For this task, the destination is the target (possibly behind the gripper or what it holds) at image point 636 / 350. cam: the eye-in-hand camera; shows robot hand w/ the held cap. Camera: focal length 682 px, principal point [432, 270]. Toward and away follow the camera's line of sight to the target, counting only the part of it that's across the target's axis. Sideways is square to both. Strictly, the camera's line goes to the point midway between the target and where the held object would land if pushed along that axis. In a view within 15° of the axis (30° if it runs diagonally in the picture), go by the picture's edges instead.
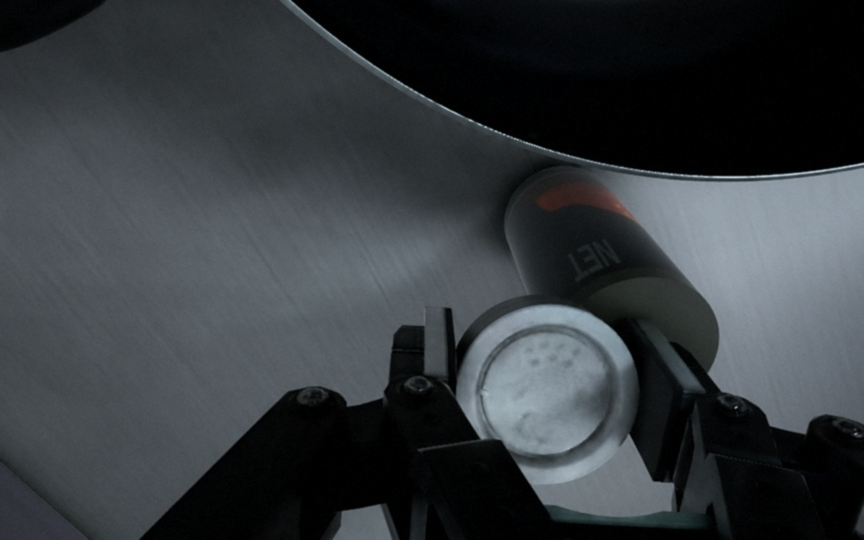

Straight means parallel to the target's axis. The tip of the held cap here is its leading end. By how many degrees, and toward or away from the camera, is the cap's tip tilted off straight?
16 degrees, away from the camera.
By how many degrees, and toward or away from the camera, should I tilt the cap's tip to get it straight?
16 degrees, toward the camera.
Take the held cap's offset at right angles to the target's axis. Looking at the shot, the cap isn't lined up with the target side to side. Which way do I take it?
Right
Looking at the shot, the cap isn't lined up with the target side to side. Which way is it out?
Left
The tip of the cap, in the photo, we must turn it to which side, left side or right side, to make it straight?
right
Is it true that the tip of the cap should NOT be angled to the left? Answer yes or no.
yes
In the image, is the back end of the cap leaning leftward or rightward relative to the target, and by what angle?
Rightward, 8°
